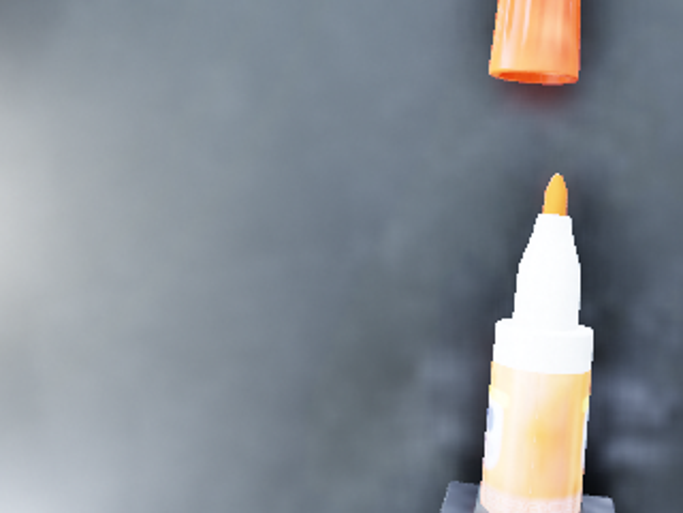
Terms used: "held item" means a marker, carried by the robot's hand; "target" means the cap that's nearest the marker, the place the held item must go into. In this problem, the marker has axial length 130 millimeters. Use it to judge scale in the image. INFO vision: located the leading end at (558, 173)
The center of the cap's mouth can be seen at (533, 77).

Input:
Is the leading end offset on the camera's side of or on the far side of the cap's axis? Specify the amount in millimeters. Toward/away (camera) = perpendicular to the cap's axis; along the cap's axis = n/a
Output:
Can't tell exactly from this view: somewhere between 5.0 mm to the camera's side and 6.0 mm to the far side. A closer look or another angle would help.

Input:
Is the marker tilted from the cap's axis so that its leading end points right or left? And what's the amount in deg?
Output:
0 degrees

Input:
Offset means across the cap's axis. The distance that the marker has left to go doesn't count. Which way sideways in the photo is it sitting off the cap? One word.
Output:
right

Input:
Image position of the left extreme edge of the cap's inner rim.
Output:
(498, 75)

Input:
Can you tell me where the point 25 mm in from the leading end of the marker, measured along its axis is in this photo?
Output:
(545, 325)

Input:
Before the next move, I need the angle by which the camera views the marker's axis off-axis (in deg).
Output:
85

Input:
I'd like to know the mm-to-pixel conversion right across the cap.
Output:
6.2

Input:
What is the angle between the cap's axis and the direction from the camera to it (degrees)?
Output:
82

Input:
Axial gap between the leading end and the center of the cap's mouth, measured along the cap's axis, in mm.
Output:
15.0 mm

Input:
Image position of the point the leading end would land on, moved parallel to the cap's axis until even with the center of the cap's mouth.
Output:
(565, 83)

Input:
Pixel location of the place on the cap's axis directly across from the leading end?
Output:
(526, 171)
